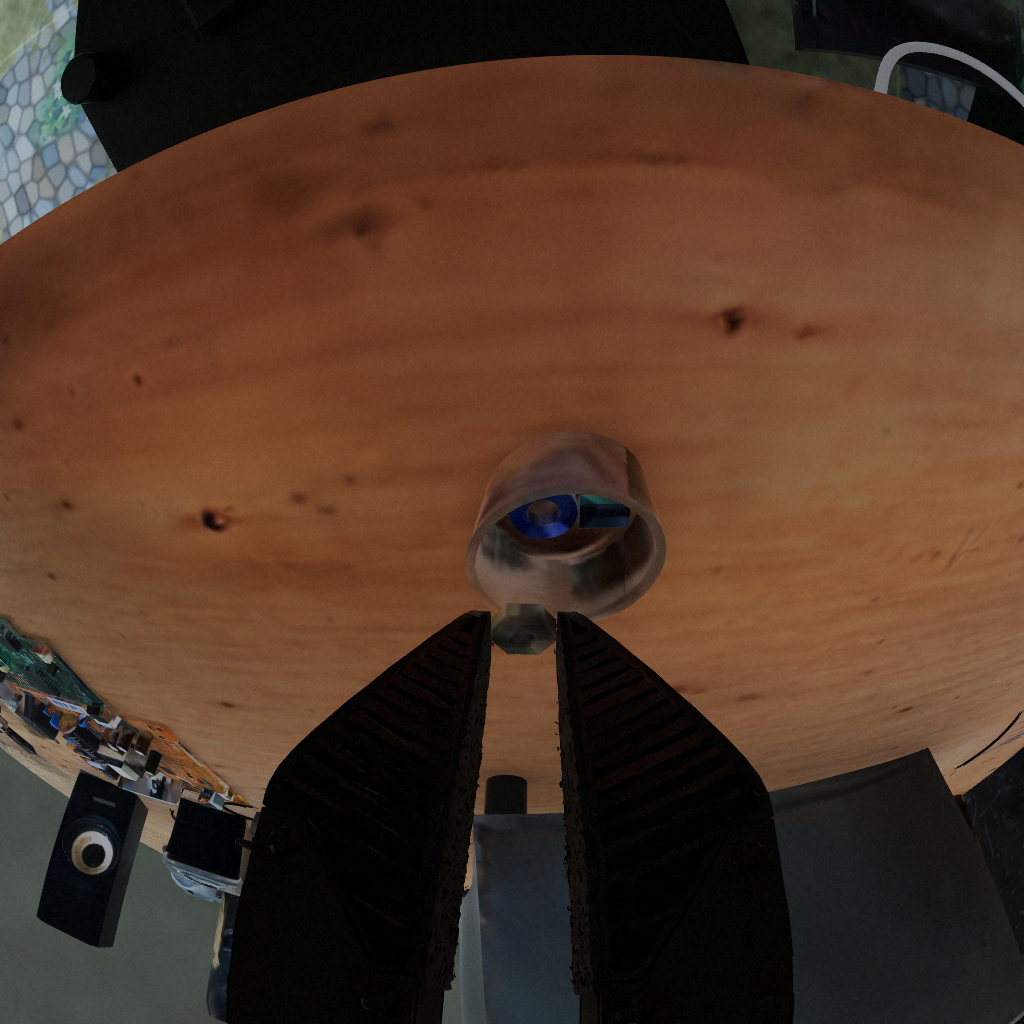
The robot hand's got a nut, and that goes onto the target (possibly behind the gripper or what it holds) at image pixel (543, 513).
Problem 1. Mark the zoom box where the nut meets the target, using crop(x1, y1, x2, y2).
crop(400, 430, 640, 670)
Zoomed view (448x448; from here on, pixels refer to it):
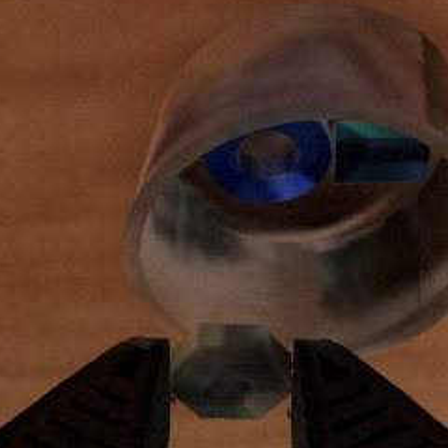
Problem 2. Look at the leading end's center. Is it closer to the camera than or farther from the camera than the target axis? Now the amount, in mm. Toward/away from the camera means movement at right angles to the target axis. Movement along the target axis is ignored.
5.3 mm farther
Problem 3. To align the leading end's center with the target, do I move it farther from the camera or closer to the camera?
closer
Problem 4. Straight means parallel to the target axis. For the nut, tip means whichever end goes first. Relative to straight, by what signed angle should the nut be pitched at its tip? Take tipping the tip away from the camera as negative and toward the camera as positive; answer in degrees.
-5°
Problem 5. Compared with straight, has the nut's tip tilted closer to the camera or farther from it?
Closer to the camera.
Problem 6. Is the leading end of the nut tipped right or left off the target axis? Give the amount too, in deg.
1° right
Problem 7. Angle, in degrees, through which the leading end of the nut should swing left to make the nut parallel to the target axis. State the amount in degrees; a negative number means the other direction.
1
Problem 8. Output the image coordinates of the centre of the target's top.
(268, 156)
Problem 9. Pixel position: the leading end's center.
(231, 353)
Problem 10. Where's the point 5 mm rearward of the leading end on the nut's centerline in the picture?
(229, 392)
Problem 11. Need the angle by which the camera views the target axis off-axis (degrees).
40
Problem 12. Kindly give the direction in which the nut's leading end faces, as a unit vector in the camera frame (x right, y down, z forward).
[0.04, -0.71, 0.71]
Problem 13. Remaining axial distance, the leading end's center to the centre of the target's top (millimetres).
26.7 mm
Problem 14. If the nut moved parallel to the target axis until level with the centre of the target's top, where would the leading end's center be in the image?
(231, 188)
